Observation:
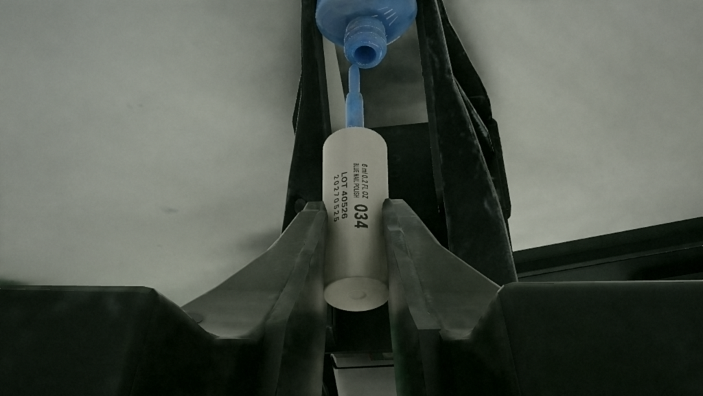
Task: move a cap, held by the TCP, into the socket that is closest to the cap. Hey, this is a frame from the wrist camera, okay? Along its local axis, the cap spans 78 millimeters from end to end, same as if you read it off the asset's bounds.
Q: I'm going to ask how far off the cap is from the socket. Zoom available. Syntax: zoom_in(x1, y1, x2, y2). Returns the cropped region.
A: zoom_in(300, 20, 420, 140)
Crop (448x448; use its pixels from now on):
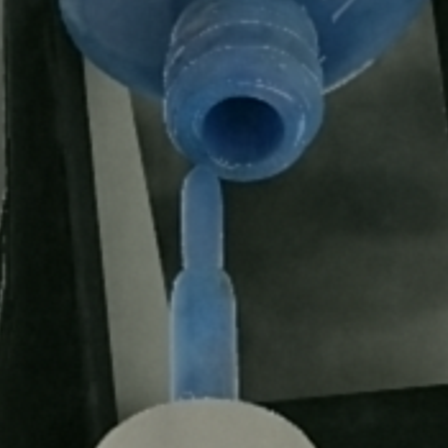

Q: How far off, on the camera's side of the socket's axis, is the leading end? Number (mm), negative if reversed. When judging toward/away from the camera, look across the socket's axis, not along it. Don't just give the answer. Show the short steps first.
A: Leading end at [201, 171], socket at [242, 129]
Gap along the axis ≈ 1.1 mm
Pushed straight in, it lands at [201, 163]
Its miss has a component of 33.4 px further from the camera
Scale that way ≈ 9.96 px/mm
Offset = 33.4 / 9.96 = 3.4 mm
Answer: -3.4

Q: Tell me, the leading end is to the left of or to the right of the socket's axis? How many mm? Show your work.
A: Leading end at [201, 171], socket at [242, 129]
Gap along the axis ≈ 1.1 mm
Pushed straight in, it lands at [201, 163]
Its miss has a component of 40.7 px to the left
Scale that way ≈ 12.62 px/mm
Offset = 40.7 / 12.62 = 3.2 mm
Answer: left, 3.2 mm

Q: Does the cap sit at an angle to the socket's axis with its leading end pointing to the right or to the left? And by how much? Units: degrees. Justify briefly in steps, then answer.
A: Leading end at [201, 171]
20 mm back along its center line: [203, 343]
If it were straight, that would be at [198, 350]
The difference has a component of 5.1 px to the right
At about 13.5 px/mm, that's 5.1 / 13.5 = 0.4 mm
Its rear end leans asin(0.4 / 20) = 1° that way, so its leading end points to the left
Answer: left, 1°

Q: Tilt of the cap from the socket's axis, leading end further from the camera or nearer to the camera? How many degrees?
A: further, 2°

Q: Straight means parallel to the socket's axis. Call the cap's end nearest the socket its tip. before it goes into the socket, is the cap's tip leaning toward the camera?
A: no
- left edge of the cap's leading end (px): [183, 172]
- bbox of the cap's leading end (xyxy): [184, 158, 218, 185]
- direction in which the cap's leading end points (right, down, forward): [0.00, -0.77, 0.63]
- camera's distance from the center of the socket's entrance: 18.4 cm
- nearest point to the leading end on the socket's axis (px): [242, 138]
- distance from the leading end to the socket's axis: 4.6 mm
